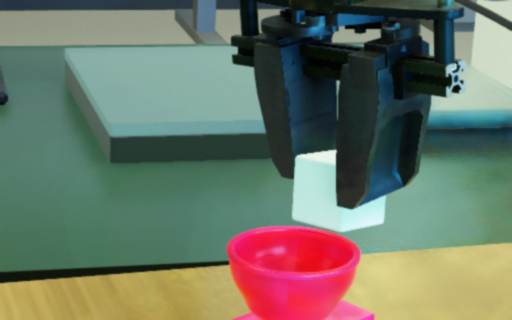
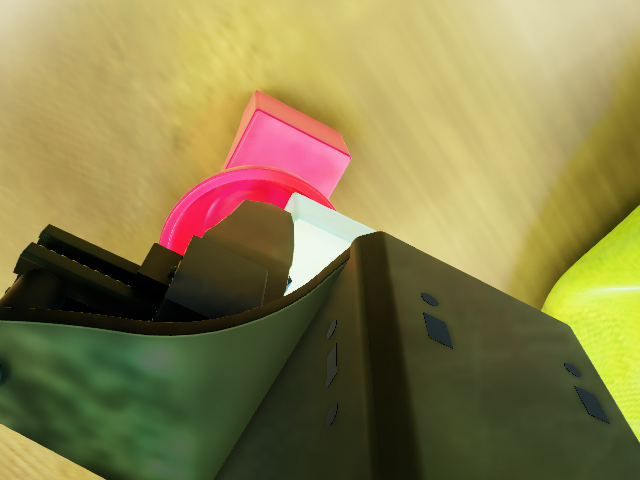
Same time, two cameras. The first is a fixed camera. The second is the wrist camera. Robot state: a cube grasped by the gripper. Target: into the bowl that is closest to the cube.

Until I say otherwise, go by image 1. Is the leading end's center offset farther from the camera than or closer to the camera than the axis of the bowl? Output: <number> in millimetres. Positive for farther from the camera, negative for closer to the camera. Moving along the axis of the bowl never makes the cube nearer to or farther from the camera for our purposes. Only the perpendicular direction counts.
2.1
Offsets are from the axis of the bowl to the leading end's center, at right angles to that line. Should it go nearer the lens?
Yes
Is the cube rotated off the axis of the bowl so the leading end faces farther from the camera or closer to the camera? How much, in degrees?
Closer, 7°
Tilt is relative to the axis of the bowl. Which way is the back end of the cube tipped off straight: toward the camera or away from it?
The back end is tipped away from the camera.
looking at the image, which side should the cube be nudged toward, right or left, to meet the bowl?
left
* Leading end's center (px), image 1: (337, 222)
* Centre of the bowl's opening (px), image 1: (293, 249)
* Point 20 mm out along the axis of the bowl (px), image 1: (296, 195)
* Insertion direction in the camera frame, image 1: [-0.04, 0.95, 0.30]
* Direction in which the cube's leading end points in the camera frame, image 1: [-0.05, 0.98, 0.18]
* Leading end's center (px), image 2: (315, 256)
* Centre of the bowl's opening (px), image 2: (255, 261)
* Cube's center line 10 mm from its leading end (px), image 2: (317, 270)
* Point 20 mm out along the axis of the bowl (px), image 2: (255, 300)
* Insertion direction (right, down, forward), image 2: [-0.09, -0.40, 0.91]
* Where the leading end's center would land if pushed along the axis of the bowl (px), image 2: (311, 239)
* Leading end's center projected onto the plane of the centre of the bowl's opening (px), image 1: (336, 249)
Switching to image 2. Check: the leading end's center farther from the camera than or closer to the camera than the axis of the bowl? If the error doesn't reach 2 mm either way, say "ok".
Closer
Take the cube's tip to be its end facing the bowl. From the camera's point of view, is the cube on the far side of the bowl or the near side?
The near side
